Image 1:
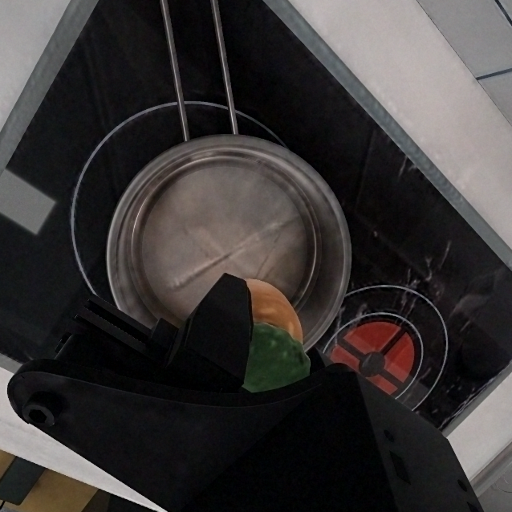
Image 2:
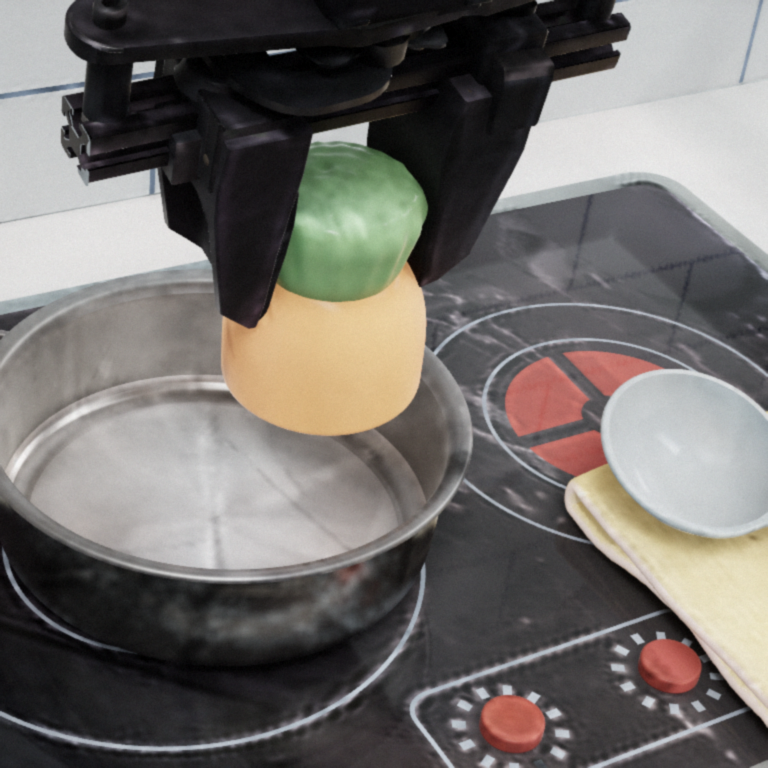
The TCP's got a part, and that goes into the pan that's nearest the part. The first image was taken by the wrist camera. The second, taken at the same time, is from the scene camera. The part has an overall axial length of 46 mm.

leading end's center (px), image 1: [247, 326]
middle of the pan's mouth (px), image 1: [233, 271]
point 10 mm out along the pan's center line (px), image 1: [236, 278]
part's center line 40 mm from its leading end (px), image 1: [259, 375]
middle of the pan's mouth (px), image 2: [223, 412]
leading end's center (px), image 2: [320, 372]
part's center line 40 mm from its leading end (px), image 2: [335, 194]
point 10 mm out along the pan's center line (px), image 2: [226, 371]
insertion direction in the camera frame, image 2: [-0.12, 0.80, 0.59]
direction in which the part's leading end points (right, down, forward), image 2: [-0.08, 0.77, 0.63]
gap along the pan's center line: 14 mm
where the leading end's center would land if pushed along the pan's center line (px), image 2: [313, 432]
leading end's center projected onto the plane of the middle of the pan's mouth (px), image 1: [242, 313]
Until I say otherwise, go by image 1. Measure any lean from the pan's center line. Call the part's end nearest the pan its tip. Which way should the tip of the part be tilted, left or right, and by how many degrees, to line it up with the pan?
Left, 2.5 degrees
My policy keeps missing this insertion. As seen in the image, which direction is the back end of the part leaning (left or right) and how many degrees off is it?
Left, 2.5 degrees
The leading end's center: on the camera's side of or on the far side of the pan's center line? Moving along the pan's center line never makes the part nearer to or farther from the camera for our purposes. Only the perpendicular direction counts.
far side
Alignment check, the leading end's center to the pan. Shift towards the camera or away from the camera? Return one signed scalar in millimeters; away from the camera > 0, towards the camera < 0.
-18
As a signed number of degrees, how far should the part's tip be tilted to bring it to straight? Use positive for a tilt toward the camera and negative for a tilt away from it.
+1.9°
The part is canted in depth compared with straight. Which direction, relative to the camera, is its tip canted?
Away from the camera
